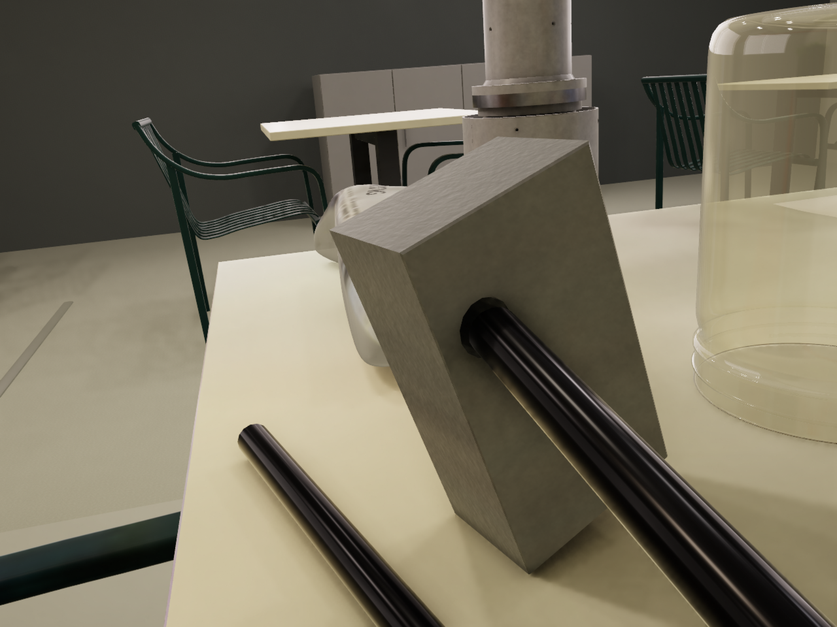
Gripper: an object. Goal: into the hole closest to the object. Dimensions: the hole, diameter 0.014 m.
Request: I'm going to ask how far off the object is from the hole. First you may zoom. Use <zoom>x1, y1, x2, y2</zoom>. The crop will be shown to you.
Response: <zoom>400, 220, 670, 490</zoom>
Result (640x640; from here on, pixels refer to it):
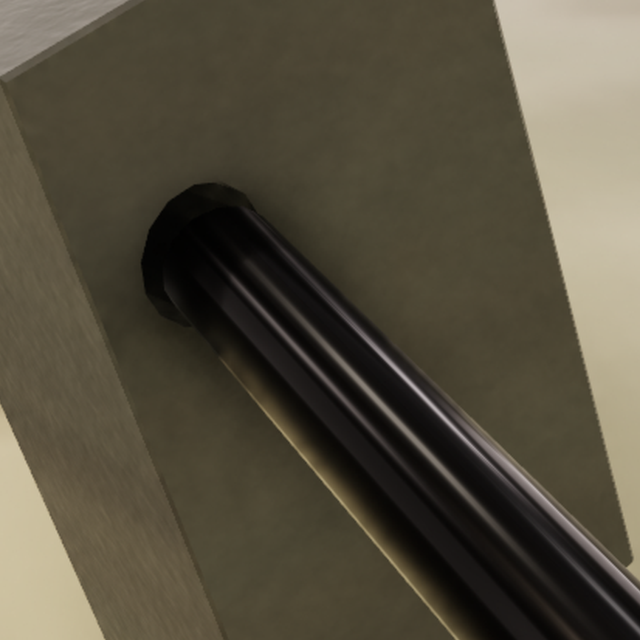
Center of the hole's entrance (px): [203, 255]
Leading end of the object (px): [220, 262]
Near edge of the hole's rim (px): [148, 231]
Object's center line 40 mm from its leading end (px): [451, 510]
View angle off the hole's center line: 39°
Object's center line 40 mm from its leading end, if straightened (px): [549, 399]
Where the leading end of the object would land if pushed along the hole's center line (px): [208, 257]
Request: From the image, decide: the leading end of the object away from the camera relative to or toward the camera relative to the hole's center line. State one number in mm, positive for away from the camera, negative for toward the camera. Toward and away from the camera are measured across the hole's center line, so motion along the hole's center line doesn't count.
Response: 1
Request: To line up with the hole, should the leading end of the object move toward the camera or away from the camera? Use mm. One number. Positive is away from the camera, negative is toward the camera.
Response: -1
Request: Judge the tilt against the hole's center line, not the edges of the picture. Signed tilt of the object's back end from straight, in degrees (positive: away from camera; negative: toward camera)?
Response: -5°
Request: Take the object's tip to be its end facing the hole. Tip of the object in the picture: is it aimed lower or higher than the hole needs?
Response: higher
